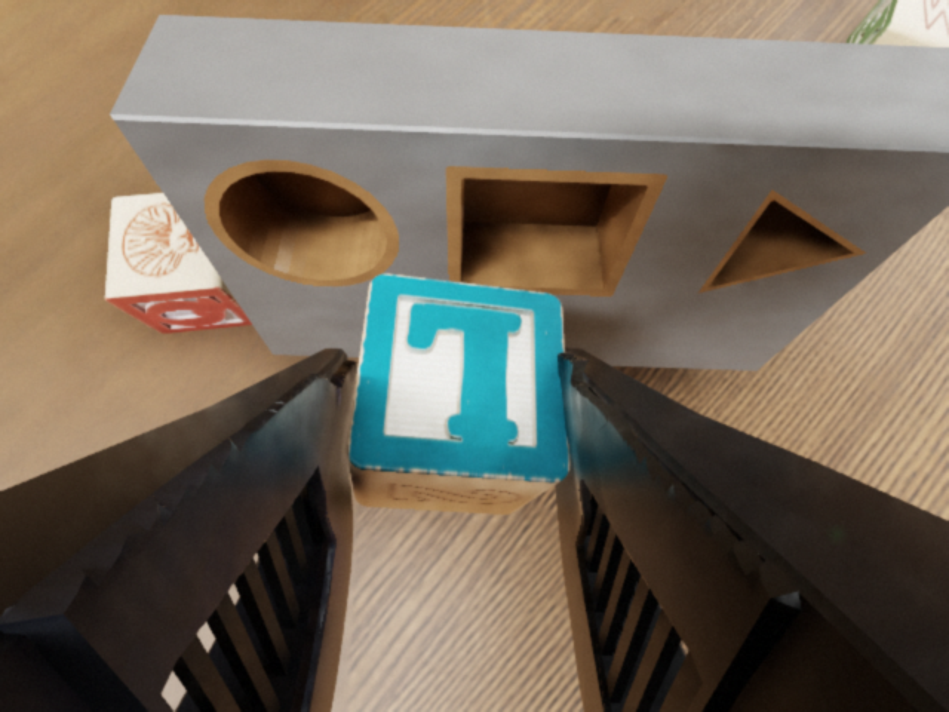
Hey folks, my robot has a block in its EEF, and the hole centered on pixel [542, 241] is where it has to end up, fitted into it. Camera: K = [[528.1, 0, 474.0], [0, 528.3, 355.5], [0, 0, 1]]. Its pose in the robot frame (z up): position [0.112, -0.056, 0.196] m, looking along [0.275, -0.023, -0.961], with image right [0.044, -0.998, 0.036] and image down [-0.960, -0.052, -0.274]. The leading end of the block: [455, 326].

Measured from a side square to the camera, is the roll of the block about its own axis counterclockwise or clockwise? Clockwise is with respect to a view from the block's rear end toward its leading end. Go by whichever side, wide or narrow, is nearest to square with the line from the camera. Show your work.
Across its leading end, its midline runs from [372, 317] to [535, 335]
Square to the camera, that would run from [373, 322] to [537, 330]
So it's rolled about 7° clockwise
Final answer: clockwise
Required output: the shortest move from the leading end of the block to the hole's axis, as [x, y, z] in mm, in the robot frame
[0.5, -16.1, 1.6]
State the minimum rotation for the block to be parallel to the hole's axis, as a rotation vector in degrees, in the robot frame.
[0, 2, 0]
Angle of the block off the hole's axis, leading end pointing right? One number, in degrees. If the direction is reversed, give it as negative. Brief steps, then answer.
Leading end at [455, 326]
30 mm back along its center line: [447, 494]
If it were straight, that would be at [448, 493]
The difference has a component of 1.3 px left
At about 6.37 px/mm, that's 1.3 / 6.37 = 0.2 mm
Its rear end leans asin(0.2 / 30) = 0° that way
Final answer: 0
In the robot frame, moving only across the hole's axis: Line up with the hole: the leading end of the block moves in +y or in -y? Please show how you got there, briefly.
Move right ≈ 16.2 mm, along [0.03, -1.00, 0.08]
Move away from the camera ≈ -0.3 mm, along [-0.19, -0.09, -0.98]
y: 16.2 × -1.0 + -0.3 × -0.09 = -16.2 mm
Final answer: -y
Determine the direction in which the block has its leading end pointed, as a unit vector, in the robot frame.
[0.99, 0.01, -0.16]
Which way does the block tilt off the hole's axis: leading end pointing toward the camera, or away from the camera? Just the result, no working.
toward
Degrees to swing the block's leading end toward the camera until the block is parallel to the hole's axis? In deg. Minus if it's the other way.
-2
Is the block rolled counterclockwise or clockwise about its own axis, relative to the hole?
clockwise
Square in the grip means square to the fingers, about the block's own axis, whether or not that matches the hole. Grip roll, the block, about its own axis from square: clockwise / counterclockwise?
clockwise
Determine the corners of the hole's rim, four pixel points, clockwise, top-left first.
[461, 178], [648, 185], [603, 289], [460, 284]
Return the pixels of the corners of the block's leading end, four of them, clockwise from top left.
[373, 270], [560, 293], [515, 367], [372, 353]
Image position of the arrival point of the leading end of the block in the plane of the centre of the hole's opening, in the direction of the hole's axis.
[459, 243]
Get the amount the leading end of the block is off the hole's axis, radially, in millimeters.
16.2 mm
